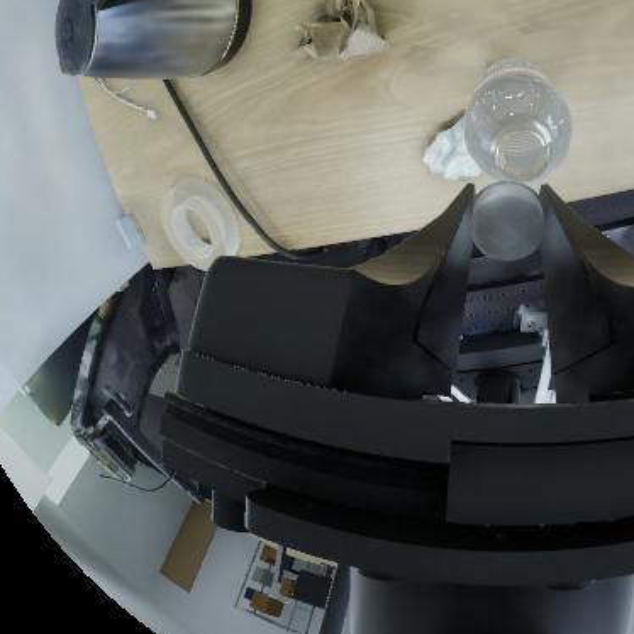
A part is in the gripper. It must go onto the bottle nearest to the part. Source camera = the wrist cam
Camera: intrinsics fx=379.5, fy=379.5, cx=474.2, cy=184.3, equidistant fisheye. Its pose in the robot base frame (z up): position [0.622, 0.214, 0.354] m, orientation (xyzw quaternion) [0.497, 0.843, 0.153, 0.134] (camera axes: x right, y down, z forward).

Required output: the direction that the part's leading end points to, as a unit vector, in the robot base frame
[0.02, 0.01, -1.00]
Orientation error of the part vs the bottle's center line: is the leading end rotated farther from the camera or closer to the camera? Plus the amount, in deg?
1.1° farther
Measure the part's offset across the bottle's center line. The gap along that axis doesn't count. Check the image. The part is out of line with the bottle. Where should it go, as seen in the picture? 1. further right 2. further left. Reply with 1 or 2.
1
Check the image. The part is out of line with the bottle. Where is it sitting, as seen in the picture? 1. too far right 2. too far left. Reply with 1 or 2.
2
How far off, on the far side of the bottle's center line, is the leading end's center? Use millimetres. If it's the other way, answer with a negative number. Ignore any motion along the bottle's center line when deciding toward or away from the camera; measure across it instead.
10.8
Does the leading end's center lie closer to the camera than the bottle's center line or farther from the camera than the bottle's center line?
farther
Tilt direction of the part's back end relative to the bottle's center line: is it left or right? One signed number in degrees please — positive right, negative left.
0.3
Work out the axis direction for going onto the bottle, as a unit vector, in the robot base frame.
[0.00, 0.00, -1.00]
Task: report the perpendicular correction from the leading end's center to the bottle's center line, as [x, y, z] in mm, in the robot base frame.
[-13.2, 0.3, 0.0]
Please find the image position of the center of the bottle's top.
[522, 156]
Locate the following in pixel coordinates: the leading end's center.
[507, 215]
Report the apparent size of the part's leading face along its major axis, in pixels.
76
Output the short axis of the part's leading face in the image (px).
67
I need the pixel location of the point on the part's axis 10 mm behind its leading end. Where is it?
[507, 227]
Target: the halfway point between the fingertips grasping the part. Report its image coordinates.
[504, 190]
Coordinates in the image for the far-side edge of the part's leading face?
[509, 247]
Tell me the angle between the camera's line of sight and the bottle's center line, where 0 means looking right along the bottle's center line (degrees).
19.0
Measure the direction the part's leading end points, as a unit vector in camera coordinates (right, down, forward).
[0.07, -0.37, 0.93]
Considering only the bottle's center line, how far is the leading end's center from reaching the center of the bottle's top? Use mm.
35.0 mm
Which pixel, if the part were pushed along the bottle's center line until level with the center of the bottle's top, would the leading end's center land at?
[506, 180]
